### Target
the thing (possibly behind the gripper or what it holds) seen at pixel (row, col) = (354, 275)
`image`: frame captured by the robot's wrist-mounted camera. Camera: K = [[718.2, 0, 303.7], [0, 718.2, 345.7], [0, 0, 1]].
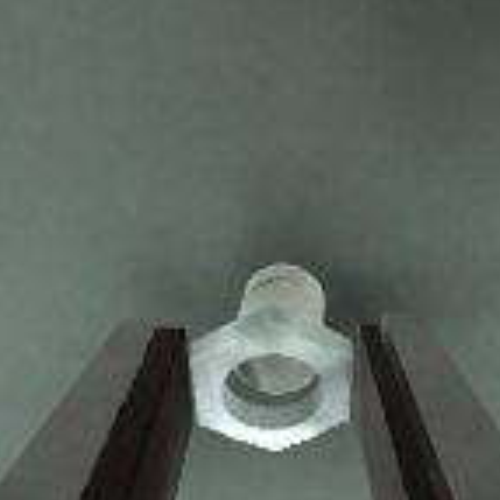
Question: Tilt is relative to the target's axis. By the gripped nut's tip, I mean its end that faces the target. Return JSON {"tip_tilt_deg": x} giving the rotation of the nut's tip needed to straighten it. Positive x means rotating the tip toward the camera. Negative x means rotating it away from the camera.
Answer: {"tip_tilt_deg": -15}
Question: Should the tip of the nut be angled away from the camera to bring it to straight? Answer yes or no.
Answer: yes
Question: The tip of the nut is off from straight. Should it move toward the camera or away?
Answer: away
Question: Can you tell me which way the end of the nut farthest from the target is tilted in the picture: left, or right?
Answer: Right
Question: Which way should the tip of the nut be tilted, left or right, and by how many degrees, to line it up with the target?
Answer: Right, 6 degrees
